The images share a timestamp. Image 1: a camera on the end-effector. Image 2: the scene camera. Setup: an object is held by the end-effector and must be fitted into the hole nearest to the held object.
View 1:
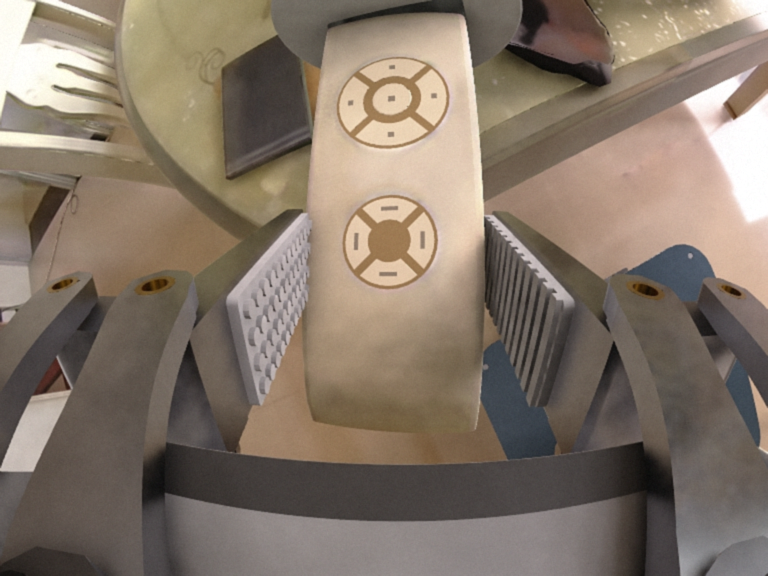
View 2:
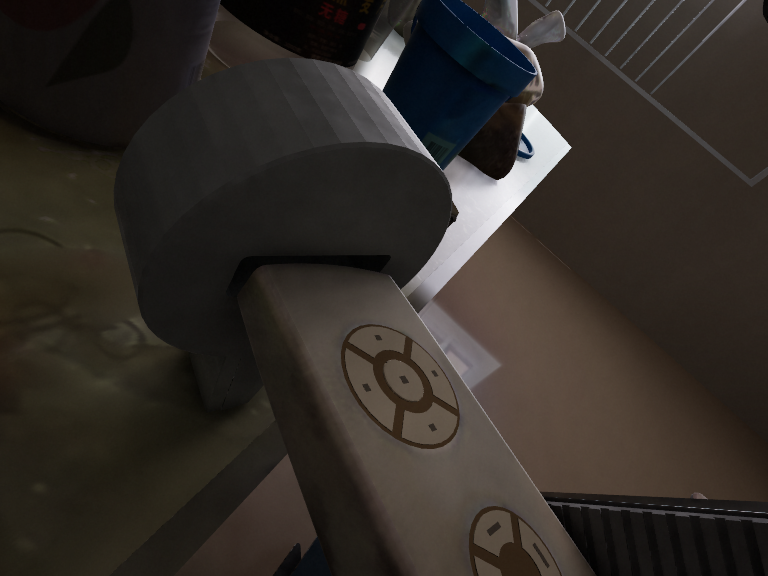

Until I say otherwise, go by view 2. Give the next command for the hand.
Twist the object 7° counterclockwise, as seen from its tail end. Then push it straight in.
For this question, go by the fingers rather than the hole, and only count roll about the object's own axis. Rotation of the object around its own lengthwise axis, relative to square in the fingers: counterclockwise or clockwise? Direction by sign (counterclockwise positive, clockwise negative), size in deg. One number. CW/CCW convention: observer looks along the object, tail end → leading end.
10
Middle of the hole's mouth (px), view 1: (397, 22)
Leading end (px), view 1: (396, 25)
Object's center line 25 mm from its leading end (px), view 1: (396, 79)
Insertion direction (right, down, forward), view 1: [0.00, -1.00, 0.03]
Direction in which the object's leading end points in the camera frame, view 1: [0.01, -1.00, 0.06]
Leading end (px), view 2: (319, 279)
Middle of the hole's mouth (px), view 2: (316, 274)
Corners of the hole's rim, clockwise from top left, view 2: (242, 256), (393, 254), (368, 286), (223, 297)
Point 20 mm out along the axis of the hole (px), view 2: (345, 332)
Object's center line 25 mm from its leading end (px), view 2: (358, 353)
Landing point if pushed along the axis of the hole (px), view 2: (316, 273)
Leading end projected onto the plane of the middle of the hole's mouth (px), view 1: (396, 21)
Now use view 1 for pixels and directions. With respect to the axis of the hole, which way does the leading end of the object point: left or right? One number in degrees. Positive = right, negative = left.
1
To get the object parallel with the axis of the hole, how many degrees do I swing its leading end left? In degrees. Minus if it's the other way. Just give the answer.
1
